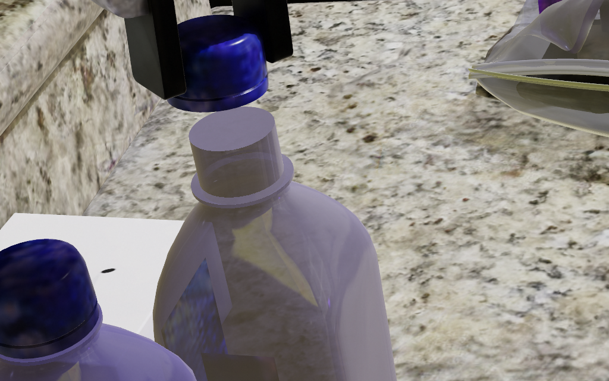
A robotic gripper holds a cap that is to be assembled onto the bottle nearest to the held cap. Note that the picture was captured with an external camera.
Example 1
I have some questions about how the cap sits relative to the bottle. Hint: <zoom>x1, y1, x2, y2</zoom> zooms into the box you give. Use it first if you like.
<zoom>160, 10, 380, 230</zoom>
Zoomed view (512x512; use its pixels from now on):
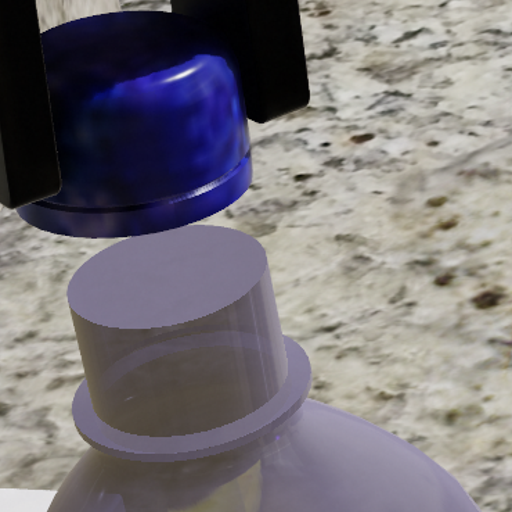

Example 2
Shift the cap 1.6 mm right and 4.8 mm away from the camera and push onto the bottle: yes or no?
No. That move goes the wrong way. Swing the cap's top 4 degrees left and 3 degrees towards the camera, pivoting on its leading end. Shift the cap 1.6 mm right and 4.8 mm towards the camera. Then guide it straight on.

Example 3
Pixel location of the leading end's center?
(133, 187)

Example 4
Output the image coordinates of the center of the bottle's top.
(166, 275)

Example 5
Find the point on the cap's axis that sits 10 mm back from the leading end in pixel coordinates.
(123, 114)

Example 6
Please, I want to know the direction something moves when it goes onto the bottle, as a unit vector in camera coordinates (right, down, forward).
[0.17, 0.84, 0.51]

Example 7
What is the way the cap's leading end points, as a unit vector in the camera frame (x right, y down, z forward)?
[0.11, 0.88, 0.46]

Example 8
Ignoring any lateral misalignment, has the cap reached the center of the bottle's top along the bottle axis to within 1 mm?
No

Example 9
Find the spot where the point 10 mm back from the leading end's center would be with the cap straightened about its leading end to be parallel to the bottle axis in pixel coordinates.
(117, 117)

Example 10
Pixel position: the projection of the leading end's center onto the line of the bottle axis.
(149, 201)

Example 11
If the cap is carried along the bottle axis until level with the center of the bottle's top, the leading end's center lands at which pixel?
(150, 260)

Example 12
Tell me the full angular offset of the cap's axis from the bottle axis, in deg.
5
